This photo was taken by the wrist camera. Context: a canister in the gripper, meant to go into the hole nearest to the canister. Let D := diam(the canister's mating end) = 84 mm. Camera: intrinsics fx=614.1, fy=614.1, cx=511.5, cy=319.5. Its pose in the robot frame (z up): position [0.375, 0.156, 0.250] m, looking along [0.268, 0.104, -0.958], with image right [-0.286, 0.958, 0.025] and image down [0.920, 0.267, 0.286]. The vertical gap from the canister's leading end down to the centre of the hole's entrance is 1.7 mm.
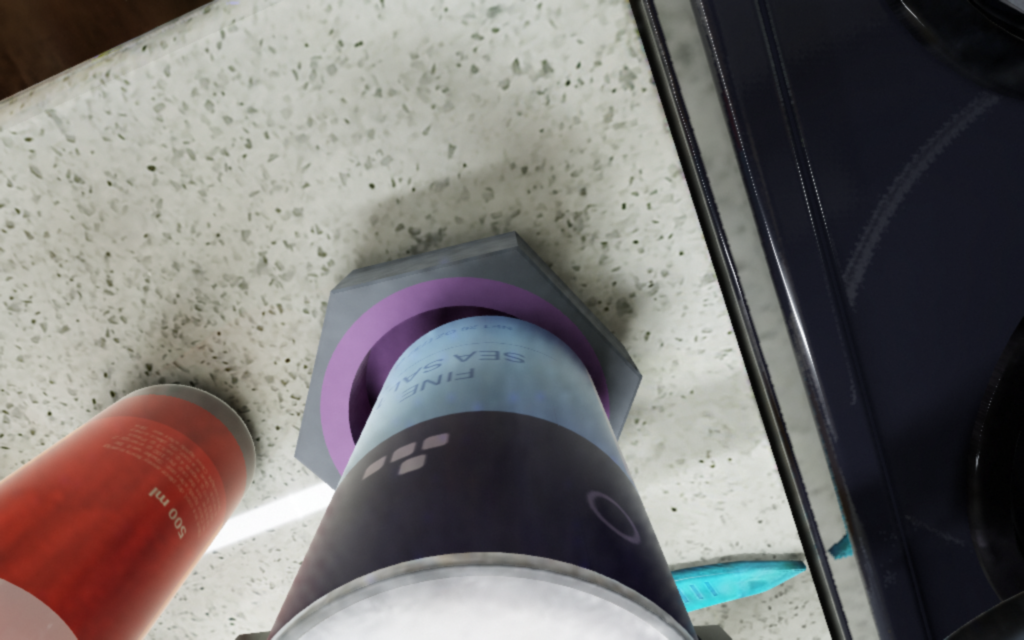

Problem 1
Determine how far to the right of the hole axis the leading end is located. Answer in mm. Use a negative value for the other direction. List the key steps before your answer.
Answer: Leading end at x=489, y=422, hole at x=466, y=417
Gap along the axis ≈ 1.7 mm
Pushed straight in, it lands at x=489, y=420
Its miss has a component of 23.8 px to the right
Scale that way ≈ 2.63 px/mm
Offset = 23.8 / 2.63 = 9.0 mm
So: +9.0
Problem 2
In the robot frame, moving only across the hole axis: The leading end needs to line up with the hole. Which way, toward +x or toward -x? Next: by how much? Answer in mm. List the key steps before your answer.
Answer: Move to the right ≈ -9.1 mm, along [-0.21, 0.98, 0.00]
Move further from the camera ≈ -0.3 mm, along [0.98, 0.21, 0.00]
x: -9.1 × -0.21 + -0.3 × 0.98 = 1.6 mm
So: +x, 1.6 mm
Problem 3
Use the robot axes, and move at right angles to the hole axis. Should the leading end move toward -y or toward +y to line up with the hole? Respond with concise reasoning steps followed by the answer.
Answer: Move to the right ≈ -9.1 mm, along [-0.21, 0.98, 0.00]
Move further from the camera ≈ -0.3 mm, along [0.98, 0.21, 0.00]
y: -9.1 × 0.98 + -0.3 × 0.21 = -9.0 mm
So: -y
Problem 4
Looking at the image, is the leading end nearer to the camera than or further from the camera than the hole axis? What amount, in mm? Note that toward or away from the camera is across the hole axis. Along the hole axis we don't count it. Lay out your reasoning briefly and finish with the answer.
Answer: Leading end at x=489, y=422, hole at x=466, y=417
Gap along the axis ≈ 1.7 mm
Pushed straight in, it lands at x=489, y=420
Its miss has a component of 0.8 px further from the camera
Scale that way ≈ 2.39 px/mm
Offset = 0.8 / 2.39 = 0.3 mm
So: Further, 0.3 mm
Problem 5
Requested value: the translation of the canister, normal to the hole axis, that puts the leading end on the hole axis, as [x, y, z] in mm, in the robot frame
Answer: [1.6, -8.9, 0.0]
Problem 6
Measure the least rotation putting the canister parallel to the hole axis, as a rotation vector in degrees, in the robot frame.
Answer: [0, 1, 0]
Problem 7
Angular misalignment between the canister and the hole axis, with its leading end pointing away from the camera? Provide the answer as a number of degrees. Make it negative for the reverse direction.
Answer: 0
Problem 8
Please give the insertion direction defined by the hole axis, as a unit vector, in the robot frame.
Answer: [0.00, 0.00, -1.00]
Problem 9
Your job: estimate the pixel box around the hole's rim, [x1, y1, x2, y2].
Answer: [348, 306, 581, 518]
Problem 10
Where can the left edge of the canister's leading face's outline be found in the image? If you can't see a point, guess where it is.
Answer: x=377, y=416
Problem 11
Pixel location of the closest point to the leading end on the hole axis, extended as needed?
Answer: x=465, y=419
